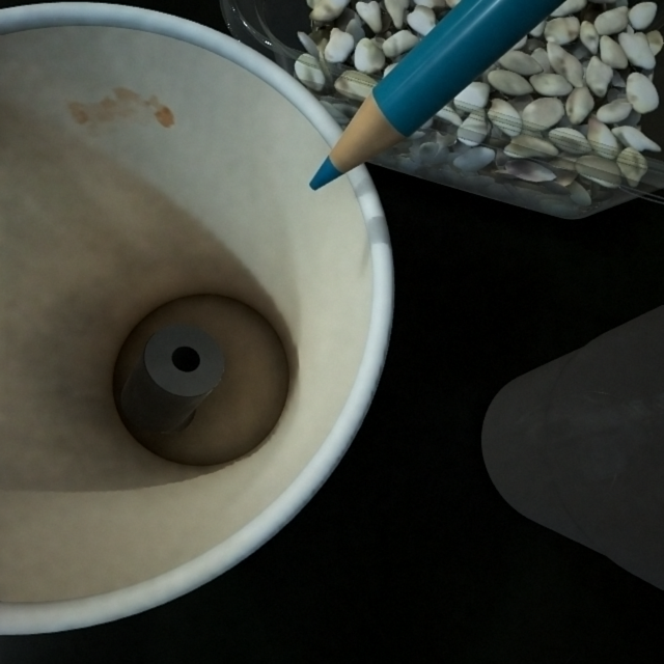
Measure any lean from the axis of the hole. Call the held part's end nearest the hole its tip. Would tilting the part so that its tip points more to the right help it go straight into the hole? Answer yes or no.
yes
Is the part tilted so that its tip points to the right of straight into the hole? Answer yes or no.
no
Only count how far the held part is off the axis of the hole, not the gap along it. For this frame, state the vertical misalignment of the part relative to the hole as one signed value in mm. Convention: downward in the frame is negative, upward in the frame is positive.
-9.0 mm
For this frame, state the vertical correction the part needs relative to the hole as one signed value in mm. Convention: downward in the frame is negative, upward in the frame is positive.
+9.0 mm
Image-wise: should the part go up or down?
Up
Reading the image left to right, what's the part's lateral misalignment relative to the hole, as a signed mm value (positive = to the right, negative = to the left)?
-3.1 mm
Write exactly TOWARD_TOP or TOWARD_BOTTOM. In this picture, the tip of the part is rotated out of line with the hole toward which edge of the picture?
TOWARD_BOTTOM
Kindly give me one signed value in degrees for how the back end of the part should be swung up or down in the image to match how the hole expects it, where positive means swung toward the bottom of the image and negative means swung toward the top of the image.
+4°
